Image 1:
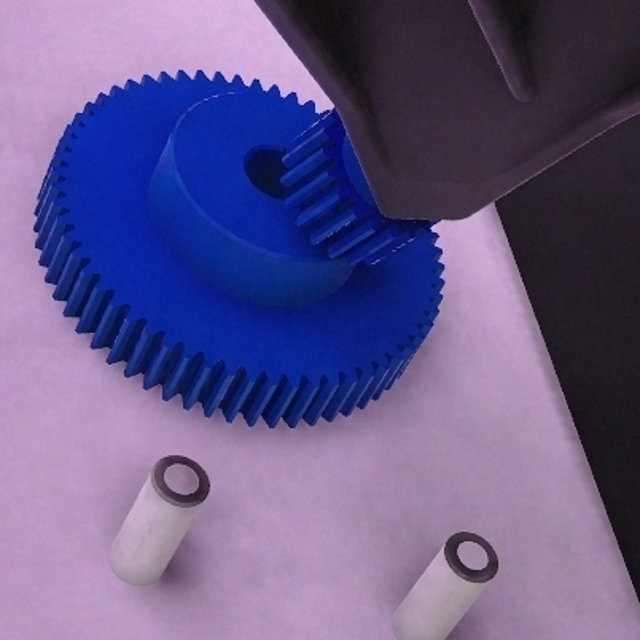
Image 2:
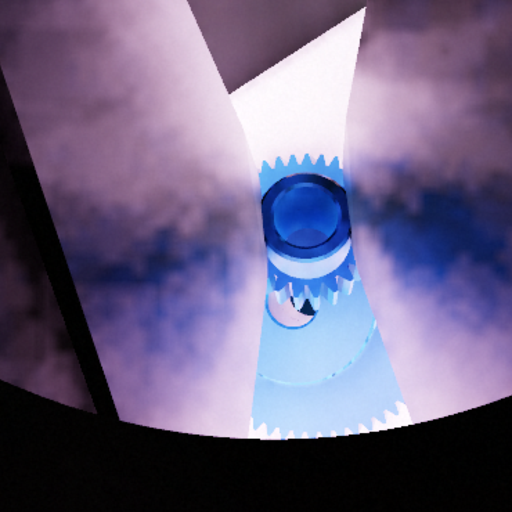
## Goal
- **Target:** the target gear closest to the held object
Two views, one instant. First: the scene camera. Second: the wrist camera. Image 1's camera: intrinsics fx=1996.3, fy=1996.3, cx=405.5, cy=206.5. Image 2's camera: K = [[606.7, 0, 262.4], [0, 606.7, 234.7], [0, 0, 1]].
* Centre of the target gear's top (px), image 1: (279, 172)
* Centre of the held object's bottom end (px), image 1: (344, 194)
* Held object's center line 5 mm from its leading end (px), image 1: (364, 181)
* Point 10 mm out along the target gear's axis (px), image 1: (303, 126)
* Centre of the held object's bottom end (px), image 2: (307, 253)
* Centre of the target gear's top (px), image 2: (292, 301)
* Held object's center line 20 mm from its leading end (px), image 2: (305, 216)
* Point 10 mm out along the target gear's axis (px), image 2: (280, 306)
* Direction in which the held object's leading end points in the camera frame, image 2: [0.09, 0.32, 0.94]
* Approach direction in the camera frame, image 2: [0.26, 0.02, 0.97]
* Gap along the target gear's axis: 5.2 mm
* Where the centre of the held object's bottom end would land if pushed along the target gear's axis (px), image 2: (312, 253)
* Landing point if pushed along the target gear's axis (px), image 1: (331, 218)
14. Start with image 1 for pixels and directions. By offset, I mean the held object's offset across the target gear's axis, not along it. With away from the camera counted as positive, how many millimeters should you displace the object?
3.4 mm
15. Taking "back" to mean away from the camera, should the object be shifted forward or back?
back
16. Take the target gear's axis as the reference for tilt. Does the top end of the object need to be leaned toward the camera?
No
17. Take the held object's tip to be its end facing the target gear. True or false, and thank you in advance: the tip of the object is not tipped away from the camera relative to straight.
False
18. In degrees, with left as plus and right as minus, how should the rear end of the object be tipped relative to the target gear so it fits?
+18°
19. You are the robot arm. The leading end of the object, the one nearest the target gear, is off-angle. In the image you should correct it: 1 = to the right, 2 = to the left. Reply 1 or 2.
1
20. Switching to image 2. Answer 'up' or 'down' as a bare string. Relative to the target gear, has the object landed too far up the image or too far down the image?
up
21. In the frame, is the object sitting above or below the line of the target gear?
Above
